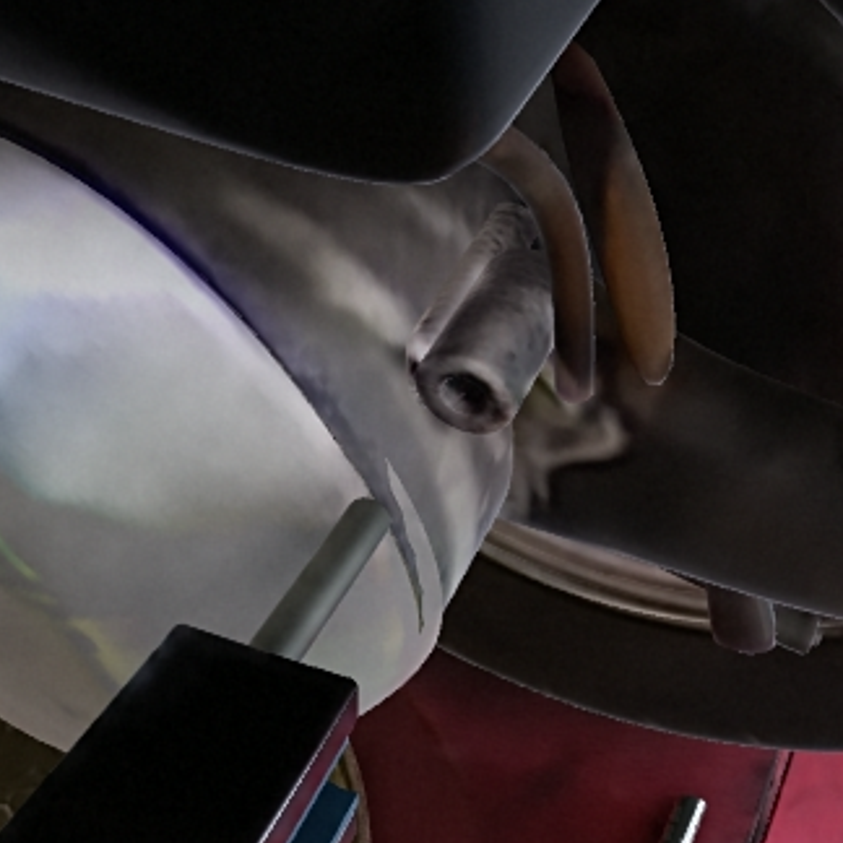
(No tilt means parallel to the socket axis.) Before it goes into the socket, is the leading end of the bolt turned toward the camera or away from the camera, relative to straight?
away

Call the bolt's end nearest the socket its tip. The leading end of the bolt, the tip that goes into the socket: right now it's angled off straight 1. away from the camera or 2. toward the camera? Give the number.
1

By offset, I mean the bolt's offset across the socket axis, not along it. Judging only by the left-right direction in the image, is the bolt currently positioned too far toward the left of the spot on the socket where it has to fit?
Yes

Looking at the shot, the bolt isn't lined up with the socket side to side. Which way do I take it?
Right

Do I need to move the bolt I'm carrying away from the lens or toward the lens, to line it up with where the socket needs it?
I need to move it toward the lens.
